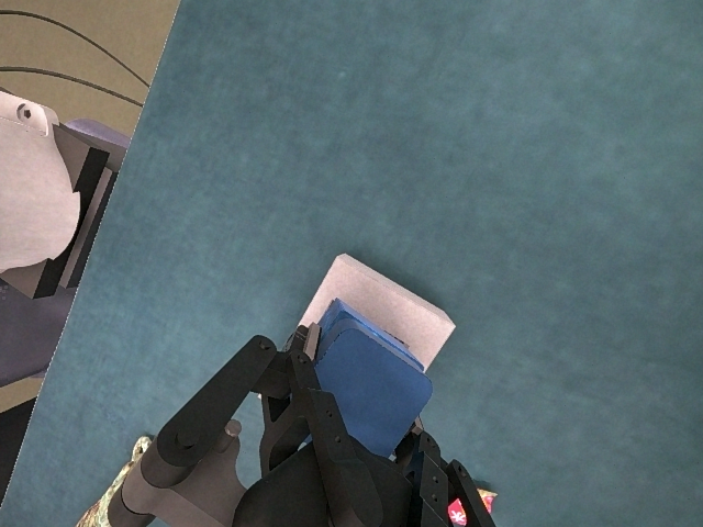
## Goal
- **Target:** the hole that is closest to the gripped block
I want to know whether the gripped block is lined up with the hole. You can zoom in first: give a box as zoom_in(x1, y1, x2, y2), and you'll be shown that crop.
zoom_in(220, 210, 470, 460)
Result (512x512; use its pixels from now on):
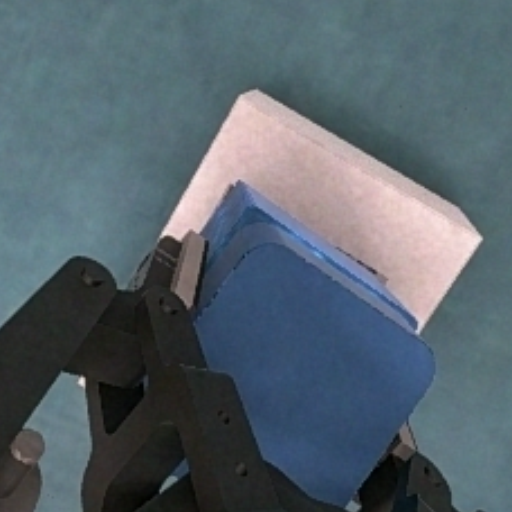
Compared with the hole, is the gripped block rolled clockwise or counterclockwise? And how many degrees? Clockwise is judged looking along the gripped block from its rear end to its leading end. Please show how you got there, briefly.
Across its leading end, its midline runs from [203, 376] to [310, 228]
Matched to the hole, that would run from [212, 381] to [301, 223]
So it's rolled about 7° clockwise
Answer: Clockwise, 7°
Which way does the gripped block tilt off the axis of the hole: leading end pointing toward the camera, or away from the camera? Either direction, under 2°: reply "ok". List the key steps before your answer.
Leading end at [257, 302]
50 mm back along its center line: [282, 382]
If it were straight, that would be at [227, 389]
The difference has a component of 21.5 px toward the camera
At about 3.61 px/mm, that's 21.5 / 3.61 = 6.0 mm
Its rear end leans asin(6.0 / 50) = 7° that way, so its leading end points away from the camera
Answer: Away
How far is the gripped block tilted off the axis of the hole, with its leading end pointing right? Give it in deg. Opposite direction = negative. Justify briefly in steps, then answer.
Leading end at [257, 302]
50 mm back along its center line: [282, 382]
If it were straight, that would be at [227, 389]
The difference has a component of 50.6 px right
At about 3.93 px/mm, that's 50.6 / 3.93 = 12.9 mm
Its rear end leans asin(12.9 / 50) = 15° that way, so its leading end points left
Answer: -15
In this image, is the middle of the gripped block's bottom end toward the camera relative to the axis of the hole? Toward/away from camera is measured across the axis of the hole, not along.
Yes
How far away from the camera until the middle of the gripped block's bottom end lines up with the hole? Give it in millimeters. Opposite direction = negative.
7.8
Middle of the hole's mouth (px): [263, 304]
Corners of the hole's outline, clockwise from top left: [229, 182], [389, 278], [295, 422], [145, 327]
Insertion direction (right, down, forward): [0.13, -0.09, 0.99]
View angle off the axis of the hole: 27°
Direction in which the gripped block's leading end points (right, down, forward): [-0.15, -0.06, 0.99]
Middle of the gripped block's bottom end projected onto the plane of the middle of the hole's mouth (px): [263, 283]
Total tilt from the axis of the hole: 16°
